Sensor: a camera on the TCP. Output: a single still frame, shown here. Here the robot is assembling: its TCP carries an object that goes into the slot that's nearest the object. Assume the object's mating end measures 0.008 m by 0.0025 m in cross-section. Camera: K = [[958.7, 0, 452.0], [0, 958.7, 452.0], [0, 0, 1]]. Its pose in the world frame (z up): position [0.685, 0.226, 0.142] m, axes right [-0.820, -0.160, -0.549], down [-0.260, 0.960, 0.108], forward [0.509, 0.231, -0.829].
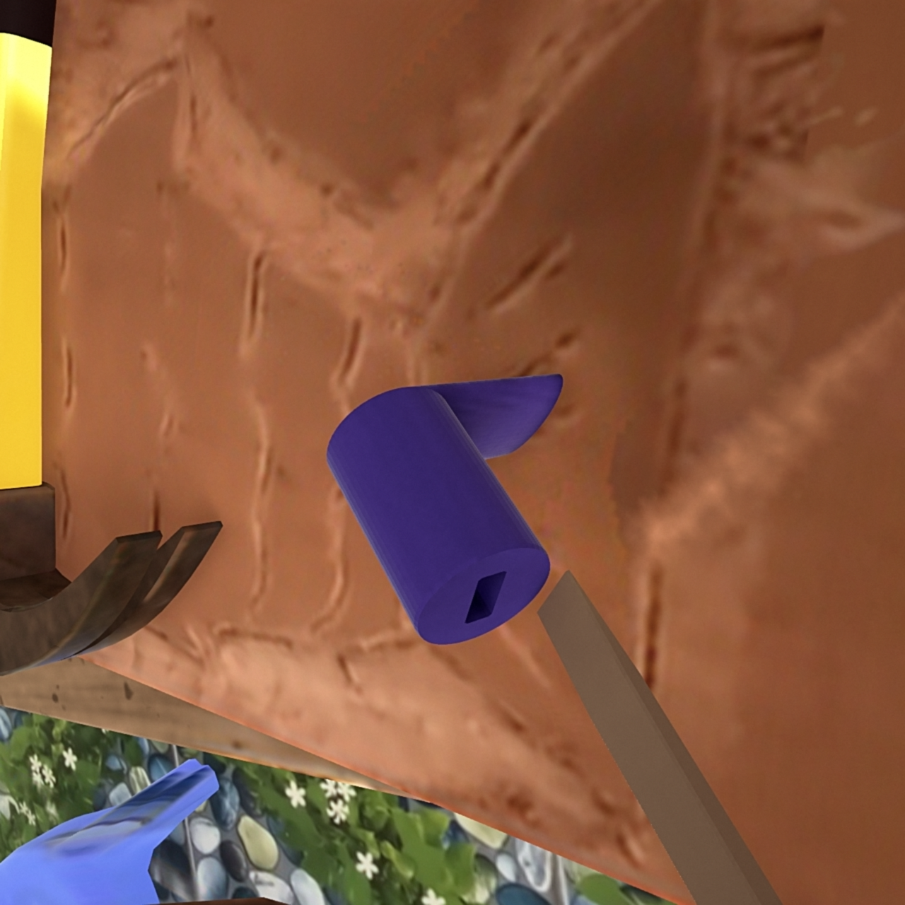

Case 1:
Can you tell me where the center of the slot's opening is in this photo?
[485, 597]
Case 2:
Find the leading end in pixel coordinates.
[553, 592]
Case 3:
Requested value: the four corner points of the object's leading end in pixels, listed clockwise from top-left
[566, 569], [571, 569], [540, 613], [535, 614]
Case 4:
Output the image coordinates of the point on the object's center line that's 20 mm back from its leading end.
[638, 736]
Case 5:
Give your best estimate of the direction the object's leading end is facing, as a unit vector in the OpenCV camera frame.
[-0.39, -0.67, 0.63]
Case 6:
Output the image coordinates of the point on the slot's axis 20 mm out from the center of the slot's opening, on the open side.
[572, 744]
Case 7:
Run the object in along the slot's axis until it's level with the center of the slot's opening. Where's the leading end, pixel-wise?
[542, 575]
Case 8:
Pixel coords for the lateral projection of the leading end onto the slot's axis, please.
[495, 615]
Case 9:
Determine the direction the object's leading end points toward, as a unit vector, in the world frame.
[0.81, -0.44, -0.38]
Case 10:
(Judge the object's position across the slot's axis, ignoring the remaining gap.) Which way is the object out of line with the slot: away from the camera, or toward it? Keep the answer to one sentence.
It is out of line away from the camera.
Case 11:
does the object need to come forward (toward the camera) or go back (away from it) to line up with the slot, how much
forward, 3 mm
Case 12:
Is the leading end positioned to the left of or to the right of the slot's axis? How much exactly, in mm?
7 mm right
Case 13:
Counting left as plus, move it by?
7 mm
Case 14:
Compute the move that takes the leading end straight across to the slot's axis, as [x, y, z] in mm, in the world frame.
[3.8, 2.8, 6.2]
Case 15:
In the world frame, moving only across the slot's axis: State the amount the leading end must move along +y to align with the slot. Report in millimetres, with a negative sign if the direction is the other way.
3
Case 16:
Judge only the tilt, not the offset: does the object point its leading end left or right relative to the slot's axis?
Right
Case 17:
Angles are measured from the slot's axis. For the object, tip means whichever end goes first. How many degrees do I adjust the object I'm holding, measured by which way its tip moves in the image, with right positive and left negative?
-2.3°
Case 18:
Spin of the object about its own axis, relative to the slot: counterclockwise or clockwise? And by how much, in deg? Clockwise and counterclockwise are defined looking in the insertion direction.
16.6° clockwise
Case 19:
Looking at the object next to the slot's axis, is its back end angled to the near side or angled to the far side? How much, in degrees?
4.4° to the near side
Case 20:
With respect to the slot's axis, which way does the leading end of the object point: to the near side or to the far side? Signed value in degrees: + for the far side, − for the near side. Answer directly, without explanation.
4.4
